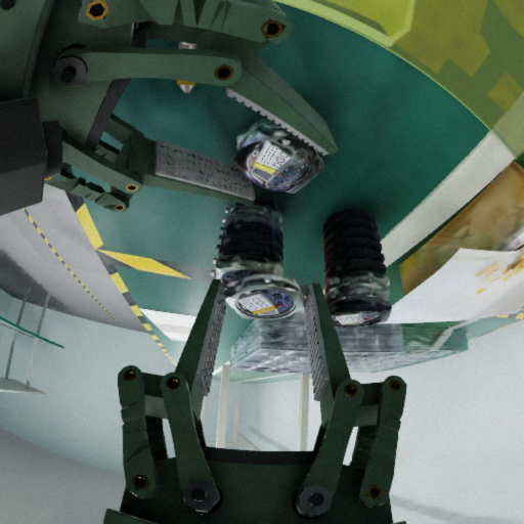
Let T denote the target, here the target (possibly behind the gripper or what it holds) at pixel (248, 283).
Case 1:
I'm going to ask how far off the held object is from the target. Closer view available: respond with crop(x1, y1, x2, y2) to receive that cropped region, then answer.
crop(180, 180, 340, 340)
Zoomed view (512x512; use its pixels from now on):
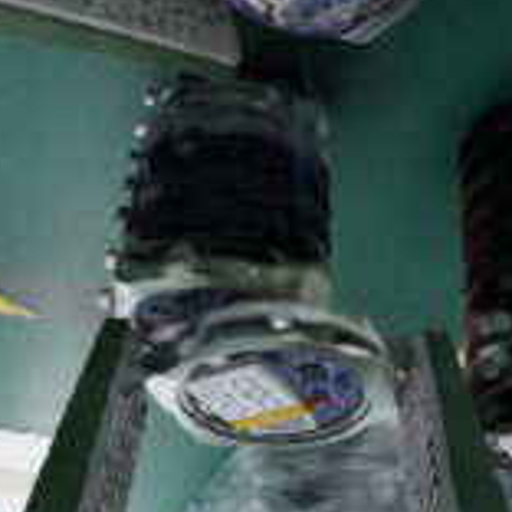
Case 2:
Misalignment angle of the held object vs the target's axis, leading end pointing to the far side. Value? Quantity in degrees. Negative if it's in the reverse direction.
10
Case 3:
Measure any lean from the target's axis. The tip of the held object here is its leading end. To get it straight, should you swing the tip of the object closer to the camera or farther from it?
closer
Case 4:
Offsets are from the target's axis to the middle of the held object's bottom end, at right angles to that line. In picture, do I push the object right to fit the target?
No
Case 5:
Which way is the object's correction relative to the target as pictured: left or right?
Left
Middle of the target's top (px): [218, 331]
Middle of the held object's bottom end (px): [275, 360]
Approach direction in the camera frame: [0.06, -0.88, 0.48]
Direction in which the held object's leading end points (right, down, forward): [0.04, -0.78, 0.62]
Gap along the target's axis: 0.0055 m
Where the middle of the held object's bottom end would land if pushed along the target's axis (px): [277, 335]
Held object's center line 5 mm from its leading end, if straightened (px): [274, 384]
